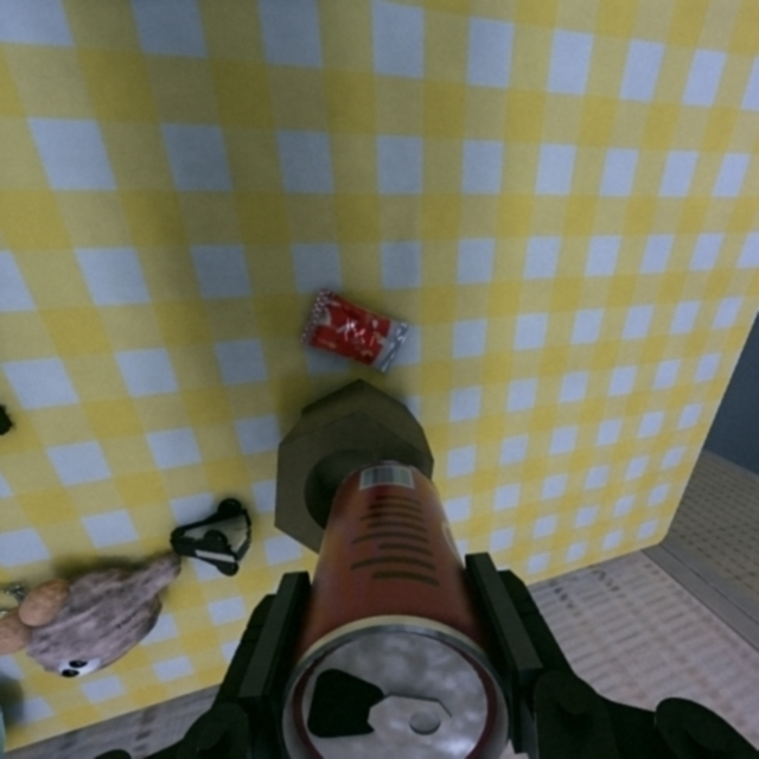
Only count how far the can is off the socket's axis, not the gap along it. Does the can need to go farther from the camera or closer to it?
Farther from the camera, by 9 mm.
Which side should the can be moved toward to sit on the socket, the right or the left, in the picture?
left
